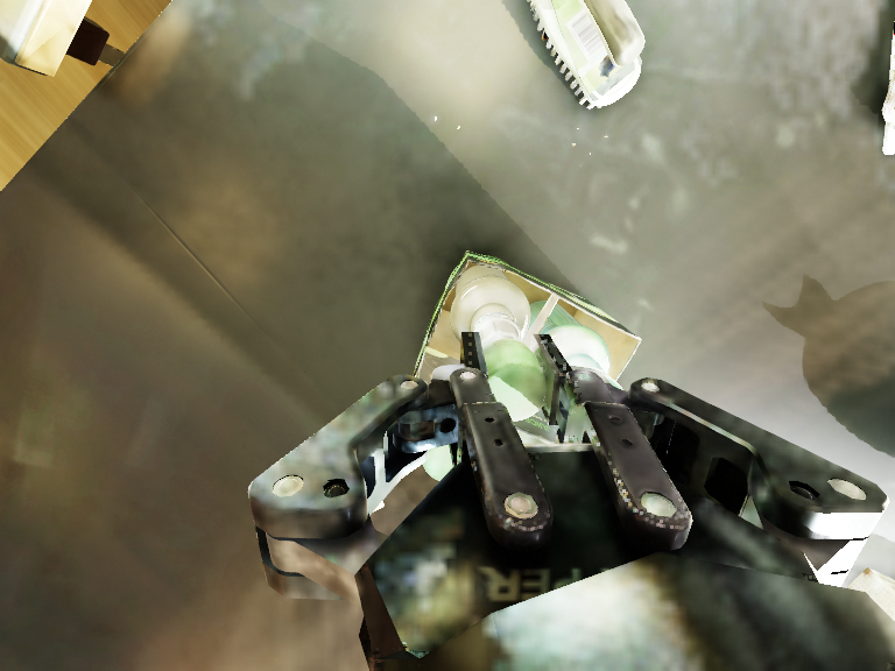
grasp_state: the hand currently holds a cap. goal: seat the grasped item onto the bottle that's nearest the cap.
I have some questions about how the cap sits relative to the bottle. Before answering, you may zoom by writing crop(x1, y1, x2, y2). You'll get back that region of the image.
crop(450, 300, 570, 420)
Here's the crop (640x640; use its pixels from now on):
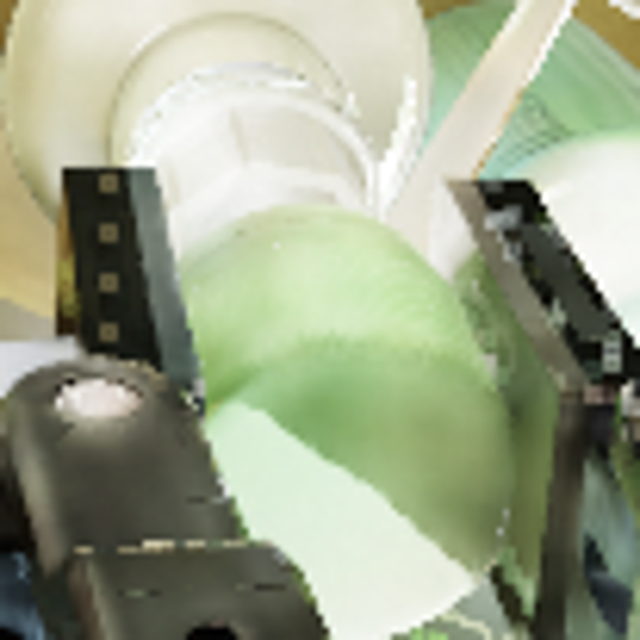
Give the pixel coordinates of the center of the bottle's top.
x=271, y=277
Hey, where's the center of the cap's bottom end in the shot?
x=296, y=347
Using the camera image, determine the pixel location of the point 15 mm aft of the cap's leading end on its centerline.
x=326, y=443
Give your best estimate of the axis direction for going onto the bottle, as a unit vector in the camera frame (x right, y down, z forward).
[0.03, -0.28, 0.96]
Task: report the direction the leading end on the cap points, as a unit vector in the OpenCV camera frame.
[-0.02, -0.39, 0.92]
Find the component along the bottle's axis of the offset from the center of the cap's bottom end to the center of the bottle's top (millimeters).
13.1 mm
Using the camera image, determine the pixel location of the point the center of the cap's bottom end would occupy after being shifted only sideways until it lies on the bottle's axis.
x=287, y=331
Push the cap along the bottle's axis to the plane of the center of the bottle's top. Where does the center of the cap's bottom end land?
x=279, y=292
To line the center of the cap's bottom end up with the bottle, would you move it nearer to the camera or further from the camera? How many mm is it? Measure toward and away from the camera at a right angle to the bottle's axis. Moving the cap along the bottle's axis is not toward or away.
Nearer, 1.5 mm
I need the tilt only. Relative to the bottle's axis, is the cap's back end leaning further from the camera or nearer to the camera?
Further
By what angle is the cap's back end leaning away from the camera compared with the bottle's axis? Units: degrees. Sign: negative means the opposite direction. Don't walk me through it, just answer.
7
